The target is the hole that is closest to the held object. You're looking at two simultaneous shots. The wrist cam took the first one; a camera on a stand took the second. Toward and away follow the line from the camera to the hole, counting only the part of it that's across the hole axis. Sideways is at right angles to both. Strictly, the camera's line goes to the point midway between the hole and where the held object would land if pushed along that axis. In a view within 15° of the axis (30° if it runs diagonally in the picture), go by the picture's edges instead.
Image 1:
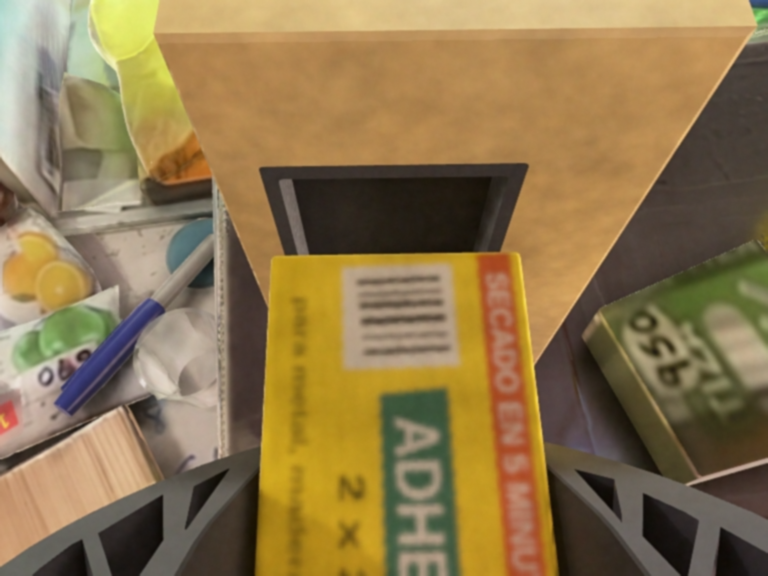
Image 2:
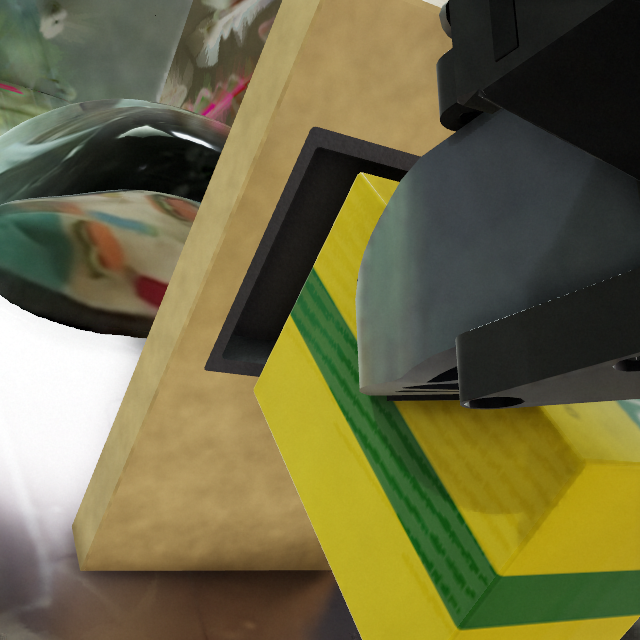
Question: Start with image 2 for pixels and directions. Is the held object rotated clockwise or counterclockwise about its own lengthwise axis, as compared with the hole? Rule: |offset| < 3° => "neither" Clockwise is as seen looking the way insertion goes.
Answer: neither

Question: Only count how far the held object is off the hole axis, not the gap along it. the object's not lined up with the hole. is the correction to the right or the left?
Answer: to the left

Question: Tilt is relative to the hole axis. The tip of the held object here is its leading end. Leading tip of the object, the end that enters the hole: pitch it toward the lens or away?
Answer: Away

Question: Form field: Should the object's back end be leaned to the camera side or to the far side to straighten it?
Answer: The back end should be leaned 2° to the camera side.

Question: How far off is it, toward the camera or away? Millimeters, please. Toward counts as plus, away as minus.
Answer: +2.8 mm

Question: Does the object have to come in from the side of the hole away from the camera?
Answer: No

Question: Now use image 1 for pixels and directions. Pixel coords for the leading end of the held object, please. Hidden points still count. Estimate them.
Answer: (393, 312)

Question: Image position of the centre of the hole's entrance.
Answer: (392, 250)

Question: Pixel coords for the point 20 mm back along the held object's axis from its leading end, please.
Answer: (398, 408)

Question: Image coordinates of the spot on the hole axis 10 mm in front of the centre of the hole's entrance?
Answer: (393, 291)

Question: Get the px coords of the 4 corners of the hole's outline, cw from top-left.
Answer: (278, 179), (509, 176), (472, 301), (310, 303)

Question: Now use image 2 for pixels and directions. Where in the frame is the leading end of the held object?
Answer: (382, 300)

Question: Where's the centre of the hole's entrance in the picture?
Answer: (346, 274)

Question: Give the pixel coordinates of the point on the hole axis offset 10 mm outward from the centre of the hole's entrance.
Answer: (362, 299)

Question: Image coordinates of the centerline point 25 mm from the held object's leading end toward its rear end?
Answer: (434, 376)

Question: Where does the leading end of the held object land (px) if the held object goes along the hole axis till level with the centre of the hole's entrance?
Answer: (354, 258)

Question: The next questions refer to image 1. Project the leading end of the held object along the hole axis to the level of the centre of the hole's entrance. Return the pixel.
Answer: (392, 240)
